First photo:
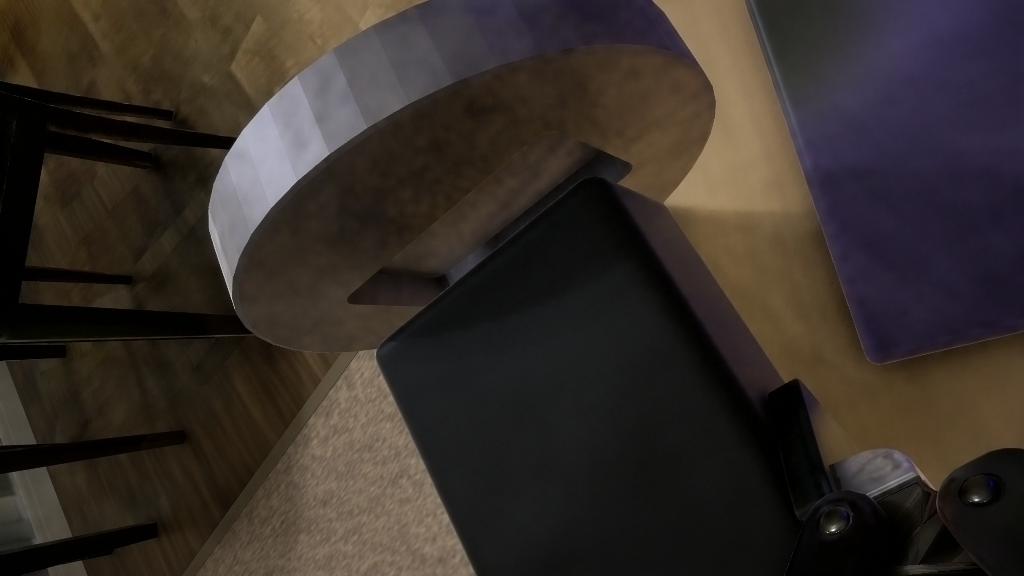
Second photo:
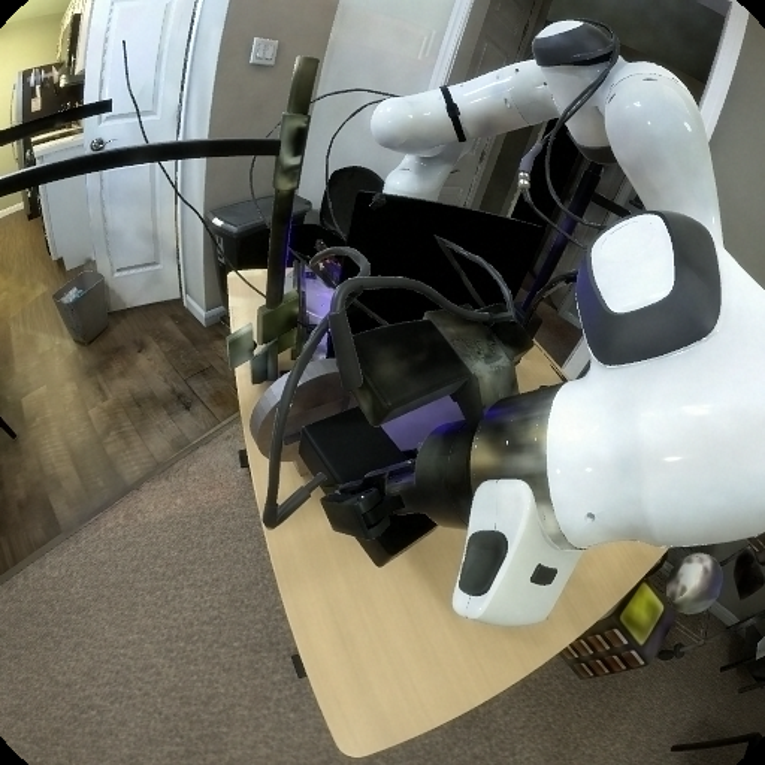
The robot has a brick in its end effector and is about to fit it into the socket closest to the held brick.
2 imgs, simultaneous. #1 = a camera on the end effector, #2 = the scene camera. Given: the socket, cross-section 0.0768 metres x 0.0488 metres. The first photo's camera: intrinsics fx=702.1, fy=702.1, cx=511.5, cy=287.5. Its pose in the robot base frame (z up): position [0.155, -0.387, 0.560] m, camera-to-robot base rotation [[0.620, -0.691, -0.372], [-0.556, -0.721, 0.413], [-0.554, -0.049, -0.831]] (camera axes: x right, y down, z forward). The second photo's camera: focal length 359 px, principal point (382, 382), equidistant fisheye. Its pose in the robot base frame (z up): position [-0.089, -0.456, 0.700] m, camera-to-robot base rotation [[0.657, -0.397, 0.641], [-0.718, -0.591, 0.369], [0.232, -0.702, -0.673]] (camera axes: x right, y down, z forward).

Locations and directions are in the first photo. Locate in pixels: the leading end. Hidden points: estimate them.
(516, 270)
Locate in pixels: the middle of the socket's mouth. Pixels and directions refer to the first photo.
(490, 234)
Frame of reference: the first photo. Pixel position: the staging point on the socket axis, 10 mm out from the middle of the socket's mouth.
(505, 265)
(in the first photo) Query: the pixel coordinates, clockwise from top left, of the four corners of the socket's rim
(339, 304), (547, 126), (638, 166), (452, 307)
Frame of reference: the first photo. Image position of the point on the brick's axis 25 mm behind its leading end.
(563, 354)
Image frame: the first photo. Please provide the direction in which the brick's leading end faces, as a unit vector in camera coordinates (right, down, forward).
[-0.46, -0.83, 0.31]
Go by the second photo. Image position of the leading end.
(329, 426)
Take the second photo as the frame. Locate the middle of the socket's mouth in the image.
(317, 421)
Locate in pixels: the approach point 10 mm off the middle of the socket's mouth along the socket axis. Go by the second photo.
(321, 428)
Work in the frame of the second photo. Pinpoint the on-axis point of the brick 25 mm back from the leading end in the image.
(342, 445)
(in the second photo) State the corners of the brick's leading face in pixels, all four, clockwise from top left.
(301, 425), (362, 402), (352, 427), (296, 450)
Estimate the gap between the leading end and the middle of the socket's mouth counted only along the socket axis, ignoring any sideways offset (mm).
15.7
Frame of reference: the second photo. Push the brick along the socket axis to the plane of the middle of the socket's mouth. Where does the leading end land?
(322, 416)
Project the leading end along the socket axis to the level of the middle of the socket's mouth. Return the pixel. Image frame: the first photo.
(491, 220)
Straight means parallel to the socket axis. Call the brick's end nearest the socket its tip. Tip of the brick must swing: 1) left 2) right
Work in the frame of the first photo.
2
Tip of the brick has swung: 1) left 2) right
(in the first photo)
1
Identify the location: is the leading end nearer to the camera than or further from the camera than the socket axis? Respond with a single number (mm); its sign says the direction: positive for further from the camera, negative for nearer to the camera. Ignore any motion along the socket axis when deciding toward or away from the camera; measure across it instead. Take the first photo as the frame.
-7.7
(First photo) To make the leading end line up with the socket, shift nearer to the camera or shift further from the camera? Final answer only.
further
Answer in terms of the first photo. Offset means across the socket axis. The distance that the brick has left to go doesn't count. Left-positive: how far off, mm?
-1.9 mm
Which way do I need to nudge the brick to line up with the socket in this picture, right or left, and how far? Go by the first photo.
Left, 1.9 mm
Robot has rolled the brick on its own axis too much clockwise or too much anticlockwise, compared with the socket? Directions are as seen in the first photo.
clockwise
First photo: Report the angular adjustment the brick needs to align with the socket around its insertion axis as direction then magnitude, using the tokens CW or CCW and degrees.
CCW 2.6
